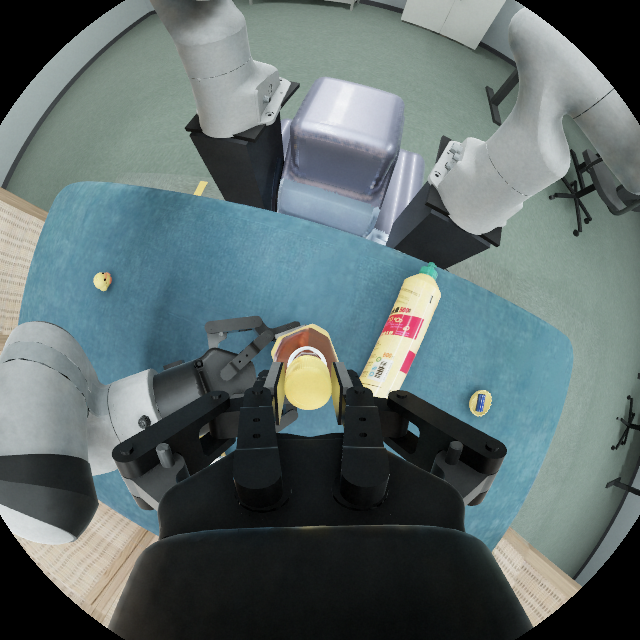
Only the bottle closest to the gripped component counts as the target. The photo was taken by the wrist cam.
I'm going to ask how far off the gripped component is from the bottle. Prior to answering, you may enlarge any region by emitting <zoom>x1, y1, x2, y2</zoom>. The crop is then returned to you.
<zoom>250, 330, 350, 430</zoom>
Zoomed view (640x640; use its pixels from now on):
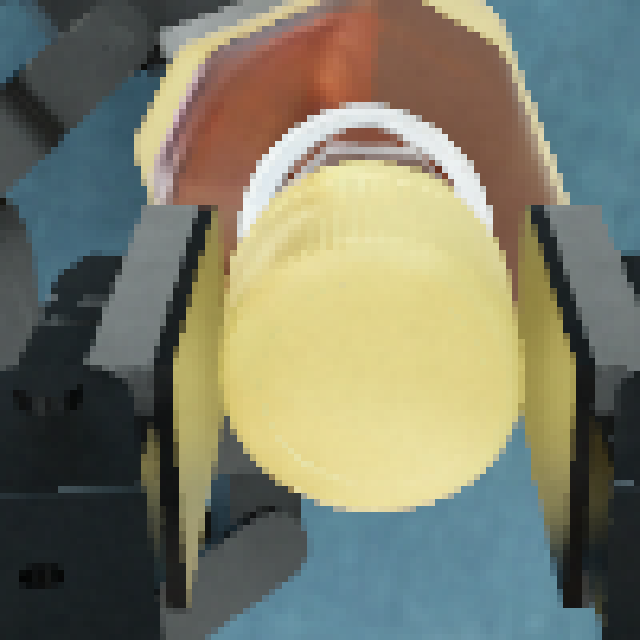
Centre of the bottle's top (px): [369, 262]
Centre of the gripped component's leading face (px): [374, 295]
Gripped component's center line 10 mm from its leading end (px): [376, 338]
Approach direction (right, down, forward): [-0.06, 0.05, 1.00]
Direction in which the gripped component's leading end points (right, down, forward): [-0.06, -0.21, 0.97]
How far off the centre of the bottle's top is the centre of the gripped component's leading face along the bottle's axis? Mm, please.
Unclear when looking along the axis: roughly 3 to 21 mm. A side view would help.
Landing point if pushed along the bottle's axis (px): [372, 285]
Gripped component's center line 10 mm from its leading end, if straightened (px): [375, 312]
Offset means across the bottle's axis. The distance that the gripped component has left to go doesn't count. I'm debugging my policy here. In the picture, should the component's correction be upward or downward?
Upward
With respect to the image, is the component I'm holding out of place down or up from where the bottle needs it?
down
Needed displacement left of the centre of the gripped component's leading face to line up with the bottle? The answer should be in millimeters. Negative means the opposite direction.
0.3
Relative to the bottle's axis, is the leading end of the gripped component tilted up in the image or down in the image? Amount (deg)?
15° up
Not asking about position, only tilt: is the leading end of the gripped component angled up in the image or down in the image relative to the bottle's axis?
Up
